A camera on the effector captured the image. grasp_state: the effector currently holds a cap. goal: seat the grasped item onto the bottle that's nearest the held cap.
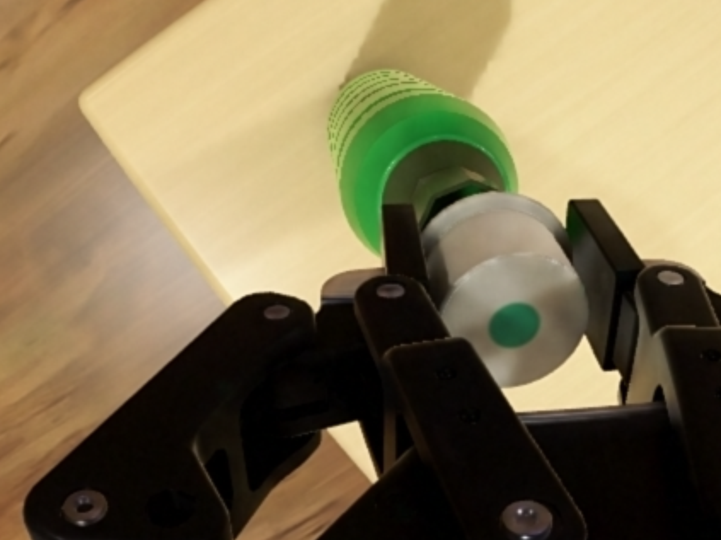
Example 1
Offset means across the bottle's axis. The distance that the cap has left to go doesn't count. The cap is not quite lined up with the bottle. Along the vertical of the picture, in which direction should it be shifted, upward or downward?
Downward

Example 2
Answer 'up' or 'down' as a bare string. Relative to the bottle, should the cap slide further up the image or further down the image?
down

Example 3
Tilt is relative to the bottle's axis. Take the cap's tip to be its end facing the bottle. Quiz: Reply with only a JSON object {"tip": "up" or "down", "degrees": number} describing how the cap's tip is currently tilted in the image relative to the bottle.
{"tip": "up", "degrees": 9}

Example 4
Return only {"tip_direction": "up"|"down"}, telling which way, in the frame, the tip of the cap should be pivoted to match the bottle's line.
{"tip_direction": "down"}

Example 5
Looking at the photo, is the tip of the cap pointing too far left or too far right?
It's pointing too far right.

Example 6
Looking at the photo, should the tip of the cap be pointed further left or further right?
It should be pointed further left.

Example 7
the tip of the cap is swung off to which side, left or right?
right

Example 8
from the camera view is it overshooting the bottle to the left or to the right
to the left

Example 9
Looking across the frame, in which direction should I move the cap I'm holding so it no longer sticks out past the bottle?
To the right.

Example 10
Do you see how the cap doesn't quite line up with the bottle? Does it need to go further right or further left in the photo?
It needs to go further right.
